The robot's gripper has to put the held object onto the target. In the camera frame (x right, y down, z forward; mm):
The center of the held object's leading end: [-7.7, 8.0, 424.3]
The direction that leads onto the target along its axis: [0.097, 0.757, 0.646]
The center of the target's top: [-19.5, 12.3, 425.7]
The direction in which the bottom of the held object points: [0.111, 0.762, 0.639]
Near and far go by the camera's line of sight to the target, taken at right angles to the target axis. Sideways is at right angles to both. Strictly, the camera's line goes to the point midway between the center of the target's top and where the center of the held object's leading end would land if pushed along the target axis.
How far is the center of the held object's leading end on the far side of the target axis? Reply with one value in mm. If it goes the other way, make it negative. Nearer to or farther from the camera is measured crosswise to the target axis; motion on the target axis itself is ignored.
0.2
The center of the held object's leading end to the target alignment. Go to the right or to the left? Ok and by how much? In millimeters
left, 12.2 mm
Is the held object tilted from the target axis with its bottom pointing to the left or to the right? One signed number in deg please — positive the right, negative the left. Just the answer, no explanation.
1
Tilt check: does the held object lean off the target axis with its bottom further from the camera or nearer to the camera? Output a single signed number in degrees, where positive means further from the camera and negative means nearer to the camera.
-1
